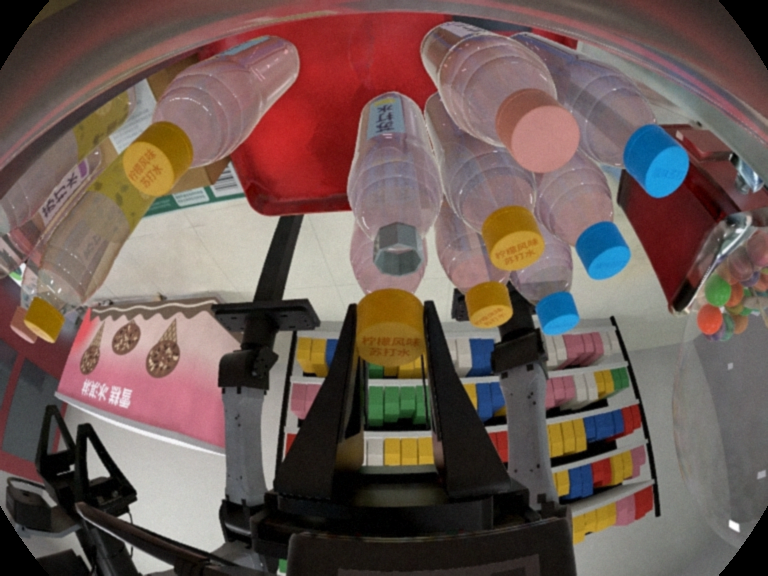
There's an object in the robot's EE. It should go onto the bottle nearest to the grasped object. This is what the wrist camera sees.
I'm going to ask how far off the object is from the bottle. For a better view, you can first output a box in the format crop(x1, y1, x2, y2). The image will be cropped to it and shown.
crop(300, 250, 460, 410)
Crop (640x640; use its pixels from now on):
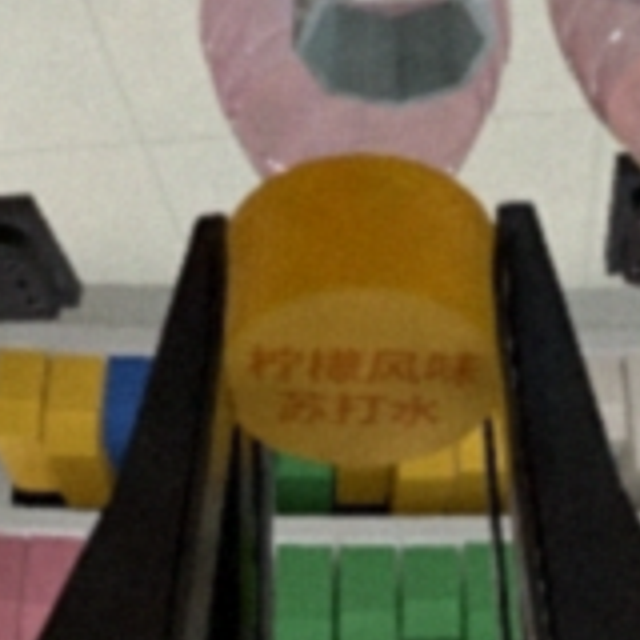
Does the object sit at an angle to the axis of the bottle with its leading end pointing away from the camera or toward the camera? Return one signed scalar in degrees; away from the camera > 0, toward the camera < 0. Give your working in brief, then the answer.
If it were straight, the object would be seen about 58° from end-on
It's seen about 45° from end-on
Its tail end leans 58 - 45 = 13° toward the camera, so its leading end points away from the camera
=> 13
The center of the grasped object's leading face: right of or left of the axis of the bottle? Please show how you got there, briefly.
Leading end at [360, 258], bottle at [395, 45]
Gap along the axis ≈ 29.9 mm
Pushed straight on, it lands at [357, 58]
Its miss has a component of 38.8 px left
Scale that way ≈ 7.88 px/mm
Offset = 38.8 / 7.88 = 4.9 mm
=> left
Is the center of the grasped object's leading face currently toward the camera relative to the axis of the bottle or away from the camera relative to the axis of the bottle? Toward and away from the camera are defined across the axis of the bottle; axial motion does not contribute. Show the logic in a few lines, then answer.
Leading end at [360, 258], bottle at [395, 45]
Gap along the axis ≈ 29.9 mm
Pushed straight on, it lands at [357, 58]
Its miss has a component of 11.7 px away from the camera
Scale that way ≈ 5.2 px/mm
Offset = 11.7 / 5.2 = 2.2 mm
=> away
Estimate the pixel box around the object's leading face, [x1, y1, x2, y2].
[221, 152, 498, 348]
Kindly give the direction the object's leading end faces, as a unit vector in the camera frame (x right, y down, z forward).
[0.00, -0.65, 0.76]
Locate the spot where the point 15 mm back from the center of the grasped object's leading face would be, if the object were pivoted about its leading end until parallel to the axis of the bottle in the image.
[361, 378]
